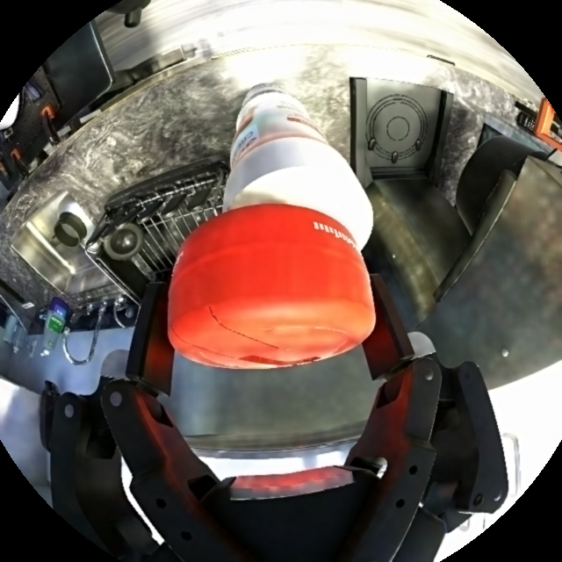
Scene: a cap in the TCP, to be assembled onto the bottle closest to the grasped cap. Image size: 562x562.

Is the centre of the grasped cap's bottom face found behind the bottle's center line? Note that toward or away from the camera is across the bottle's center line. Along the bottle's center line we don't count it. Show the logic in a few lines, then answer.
Leading end at [267, 275], bottle at [298, 240]
Gap along the axis ≈ 11.8 mm
Pushed straight on, it lands at [265, 254]
Its miss has a component of 8.8 px away from the viewer
Scale that way ≈ 1.6 px/mm
Offset = 8.8 / 1.6 = 5.5 mm
Answer: yes

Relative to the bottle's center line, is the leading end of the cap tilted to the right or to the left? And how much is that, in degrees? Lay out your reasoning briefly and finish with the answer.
Leading end at [267, 275]
30 mm back along its center line: [273, 347]
If it were straight, that would be at [273, 345]
The difference has a component of 1.2 px to the left
At about 2.88 px/mm, that's 1.2 / 2.88 = 0.4 mm
Its rear end leans asin(0.4 / 30) = 1° that way, so its leading end points to the right
Answer: 1 degree right

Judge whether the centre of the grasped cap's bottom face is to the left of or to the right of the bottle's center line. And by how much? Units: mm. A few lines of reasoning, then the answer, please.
Leading end at [267, 275], bottle at [298, 240]
Gap along the axis ≈ 11.8 mm
Pushed straight on, it lands at [265, 254]
Its miss has a component of 34.6 px to the left
Scale that way ≈ 2.32 px/mm
Offset = 34.6 / 2.32 = 14.9 mm
Answer: 14.9 mm left

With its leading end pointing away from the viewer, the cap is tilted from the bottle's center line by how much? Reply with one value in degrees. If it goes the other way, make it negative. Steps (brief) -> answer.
If it were straight, the cap would be seen about 53° from end-on
It's seen about 58° from end-on
Its rear end leans 58 - 53 = 5° away from the viewer, so its leading end points toward the viewer
Answer: -5
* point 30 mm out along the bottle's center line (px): [311, 302]
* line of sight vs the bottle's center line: 45 degrees
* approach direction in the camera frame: [-0.10, -0.81, 0.58]
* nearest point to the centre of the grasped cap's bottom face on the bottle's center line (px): [303, 261]
